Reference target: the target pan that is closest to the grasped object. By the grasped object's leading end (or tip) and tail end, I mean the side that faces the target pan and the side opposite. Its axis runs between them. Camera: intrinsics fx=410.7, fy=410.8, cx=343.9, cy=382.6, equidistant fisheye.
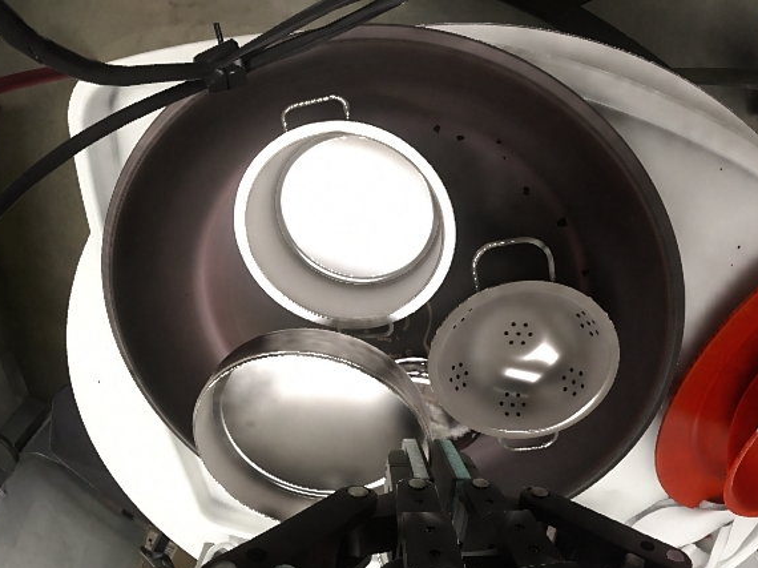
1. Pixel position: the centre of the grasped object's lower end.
(316, 425)
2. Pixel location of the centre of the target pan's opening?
(366, 381)
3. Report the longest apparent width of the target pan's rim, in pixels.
572 px
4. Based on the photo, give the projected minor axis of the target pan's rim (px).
484 px
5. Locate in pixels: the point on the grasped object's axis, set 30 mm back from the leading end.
(303, 475)
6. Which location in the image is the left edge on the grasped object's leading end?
(214, 395)
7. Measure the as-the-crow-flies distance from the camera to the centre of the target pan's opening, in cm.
20.0 cm
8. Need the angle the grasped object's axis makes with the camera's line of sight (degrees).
42°
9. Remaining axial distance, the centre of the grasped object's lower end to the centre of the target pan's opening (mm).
34 mm
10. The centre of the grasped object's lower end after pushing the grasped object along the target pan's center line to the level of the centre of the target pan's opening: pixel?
(334, 375)
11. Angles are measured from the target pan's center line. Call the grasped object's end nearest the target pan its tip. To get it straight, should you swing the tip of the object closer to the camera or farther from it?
closer
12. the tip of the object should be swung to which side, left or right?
right
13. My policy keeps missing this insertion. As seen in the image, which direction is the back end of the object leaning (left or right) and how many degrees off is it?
Right, 5 degrees
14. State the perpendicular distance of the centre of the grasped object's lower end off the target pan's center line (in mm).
16 mm
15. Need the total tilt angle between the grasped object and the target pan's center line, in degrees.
9°
